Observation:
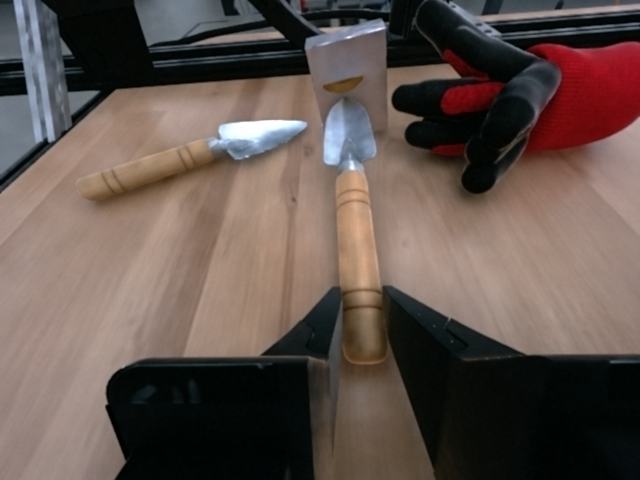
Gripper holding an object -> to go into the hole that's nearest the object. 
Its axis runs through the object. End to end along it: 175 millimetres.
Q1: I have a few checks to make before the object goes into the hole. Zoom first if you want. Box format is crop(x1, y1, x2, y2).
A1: crop(290, 50, 410, 170)
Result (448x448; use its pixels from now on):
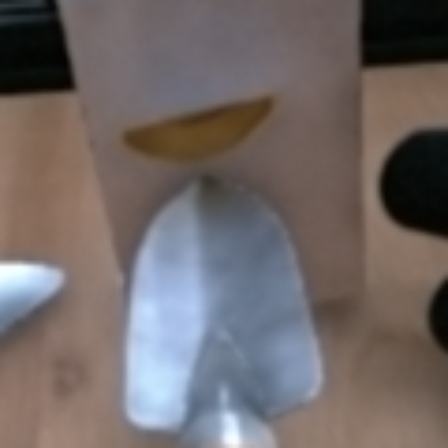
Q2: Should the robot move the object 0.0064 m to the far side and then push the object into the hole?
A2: No. That move goes the wrong way. Swing the object's rear end 7° to the near side, pivoting on its leading end. Shift the object 0.0064 m to the near side. Then push it straight in.
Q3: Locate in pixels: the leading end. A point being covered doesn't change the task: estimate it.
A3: (203, 175)
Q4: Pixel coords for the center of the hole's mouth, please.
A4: (199, 137)
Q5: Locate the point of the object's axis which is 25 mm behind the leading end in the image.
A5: (209, 254)
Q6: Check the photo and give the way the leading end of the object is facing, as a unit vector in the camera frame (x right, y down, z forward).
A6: [0.00, -0.86, 0.52]
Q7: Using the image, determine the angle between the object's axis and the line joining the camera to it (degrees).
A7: 31
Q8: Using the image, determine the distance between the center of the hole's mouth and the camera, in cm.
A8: 21.5 cm
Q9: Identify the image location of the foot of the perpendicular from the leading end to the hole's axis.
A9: (199, 140)
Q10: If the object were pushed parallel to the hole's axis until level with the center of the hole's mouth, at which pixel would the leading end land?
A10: (203, 172)
